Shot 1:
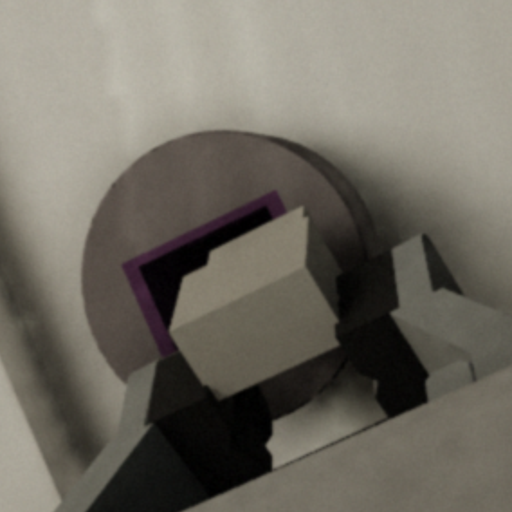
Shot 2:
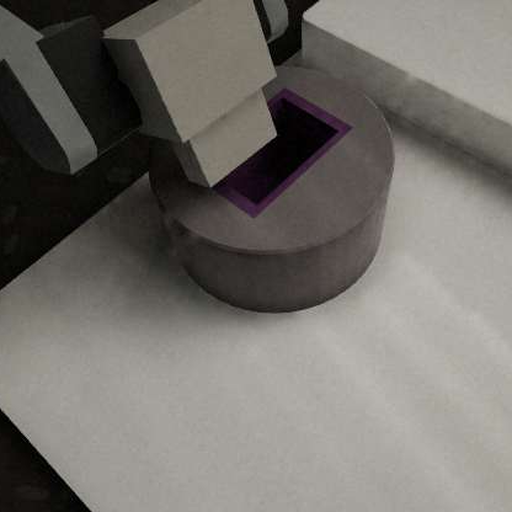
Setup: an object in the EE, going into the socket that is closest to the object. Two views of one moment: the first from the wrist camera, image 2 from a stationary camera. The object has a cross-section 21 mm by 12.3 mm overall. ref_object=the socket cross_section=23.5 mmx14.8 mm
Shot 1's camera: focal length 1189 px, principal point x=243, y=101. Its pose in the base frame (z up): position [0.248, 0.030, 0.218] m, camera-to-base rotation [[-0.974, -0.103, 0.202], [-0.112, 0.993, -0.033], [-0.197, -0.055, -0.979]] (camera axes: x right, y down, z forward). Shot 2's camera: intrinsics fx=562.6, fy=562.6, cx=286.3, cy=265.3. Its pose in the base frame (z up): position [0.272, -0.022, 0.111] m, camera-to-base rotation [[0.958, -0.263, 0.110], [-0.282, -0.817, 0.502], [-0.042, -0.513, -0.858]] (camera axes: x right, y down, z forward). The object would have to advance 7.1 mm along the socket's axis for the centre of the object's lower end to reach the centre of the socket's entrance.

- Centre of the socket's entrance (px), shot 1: x=220, y=278
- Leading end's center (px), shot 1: x=269, y=249
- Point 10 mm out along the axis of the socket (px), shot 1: x=206, y=284
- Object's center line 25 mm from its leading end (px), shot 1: x=259, y=333
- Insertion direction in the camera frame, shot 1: [0.20, 0.06, 0.98]
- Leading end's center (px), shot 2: x=230, y=156
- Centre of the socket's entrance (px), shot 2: x=270, y=148
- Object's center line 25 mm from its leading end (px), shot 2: x=170, y=12
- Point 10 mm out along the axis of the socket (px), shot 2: x=266, y=108
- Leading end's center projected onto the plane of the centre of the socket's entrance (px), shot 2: x=235, y=182
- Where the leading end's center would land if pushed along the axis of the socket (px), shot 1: x=277, y=246
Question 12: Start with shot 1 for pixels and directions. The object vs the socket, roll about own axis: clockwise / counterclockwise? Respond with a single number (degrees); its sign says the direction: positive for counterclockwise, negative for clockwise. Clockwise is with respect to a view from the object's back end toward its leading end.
1.3
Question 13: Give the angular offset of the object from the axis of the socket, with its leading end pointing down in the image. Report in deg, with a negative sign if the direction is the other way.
-22.3
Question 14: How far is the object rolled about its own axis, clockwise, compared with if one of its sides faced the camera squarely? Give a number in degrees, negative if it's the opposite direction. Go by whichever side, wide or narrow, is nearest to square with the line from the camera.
-35.8
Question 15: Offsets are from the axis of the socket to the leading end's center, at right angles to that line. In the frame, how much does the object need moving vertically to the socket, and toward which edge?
5.2 mm, toward the bottom edge
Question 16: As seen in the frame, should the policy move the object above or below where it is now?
Below
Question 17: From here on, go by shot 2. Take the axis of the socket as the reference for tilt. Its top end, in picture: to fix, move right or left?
right
